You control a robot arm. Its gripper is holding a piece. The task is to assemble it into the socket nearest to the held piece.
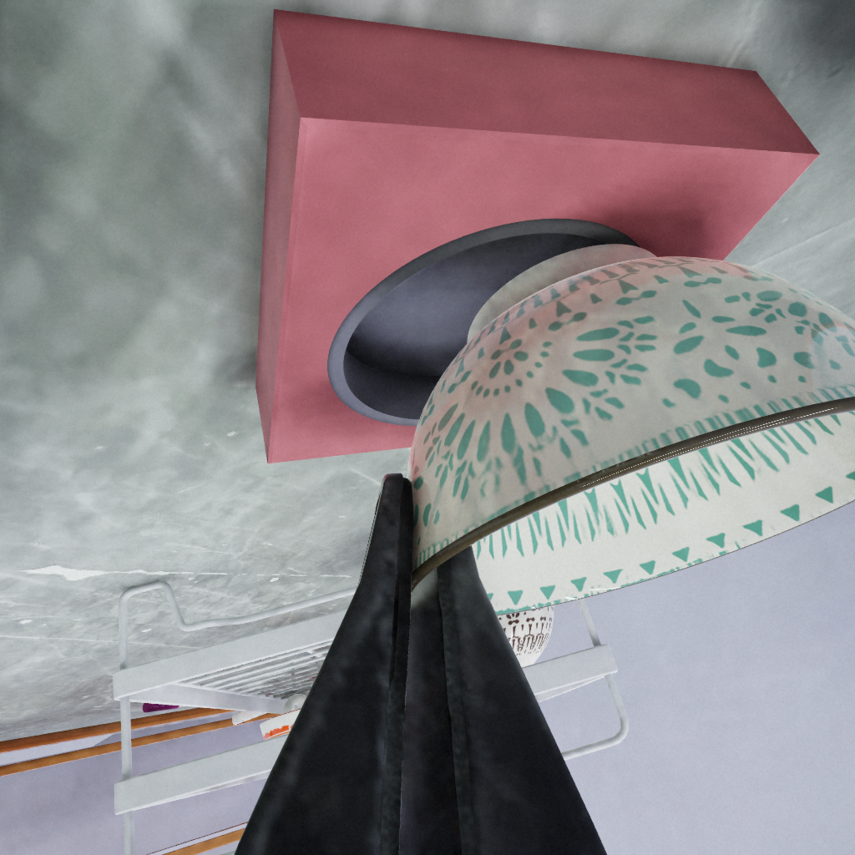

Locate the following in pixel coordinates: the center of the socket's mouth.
(490, 344)
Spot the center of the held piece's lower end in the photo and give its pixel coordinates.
(563, 315)
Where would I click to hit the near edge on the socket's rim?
(445, 257)
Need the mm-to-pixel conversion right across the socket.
3.7
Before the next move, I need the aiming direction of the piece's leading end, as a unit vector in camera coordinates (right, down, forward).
[-0.24, -0.87, 0.43]
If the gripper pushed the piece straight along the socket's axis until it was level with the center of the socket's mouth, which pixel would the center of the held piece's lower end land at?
(562, 312)
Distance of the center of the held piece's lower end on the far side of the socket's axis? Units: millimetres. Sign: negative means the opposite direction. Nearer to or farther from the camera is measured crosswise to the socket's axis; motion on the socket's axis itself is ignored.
-0.8
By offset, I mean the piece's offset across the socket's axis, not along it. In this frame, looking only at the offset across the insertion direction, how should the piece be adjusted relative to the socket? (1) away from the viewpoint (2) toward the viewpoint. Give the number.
1
